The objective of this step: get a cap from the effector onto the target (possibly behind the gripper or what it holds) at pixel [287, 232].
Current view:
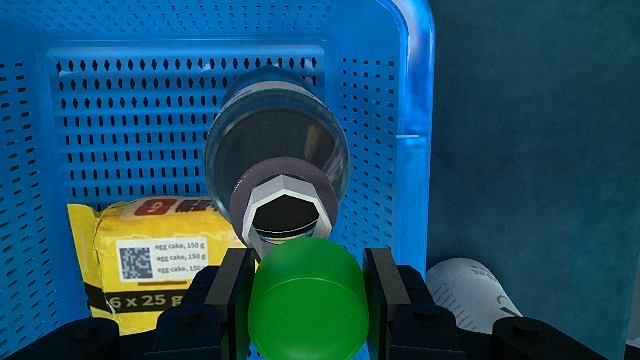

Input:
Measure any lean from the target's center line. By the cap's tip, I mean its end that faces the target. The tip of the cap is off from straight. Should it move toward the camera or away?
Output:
away
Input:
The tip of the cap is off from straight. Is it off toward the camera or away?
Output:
toward
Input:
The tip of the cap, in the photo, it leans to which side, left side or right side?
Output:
right
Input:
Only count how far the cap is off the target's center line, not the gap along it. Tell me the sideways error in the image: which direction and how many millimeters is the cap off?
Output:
Right, 3 mm
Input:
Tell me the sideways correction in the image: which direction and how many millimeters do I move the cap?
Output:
Left, 3 mm
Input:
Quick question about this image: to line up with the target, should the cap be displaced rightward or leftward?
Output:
It should be displaced leftward.
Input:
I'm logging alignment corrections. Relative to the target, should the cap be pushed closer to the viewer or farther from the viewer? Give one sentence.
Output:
It should be pushed closer to the viewer.
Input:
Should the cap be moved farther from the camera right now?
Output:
No
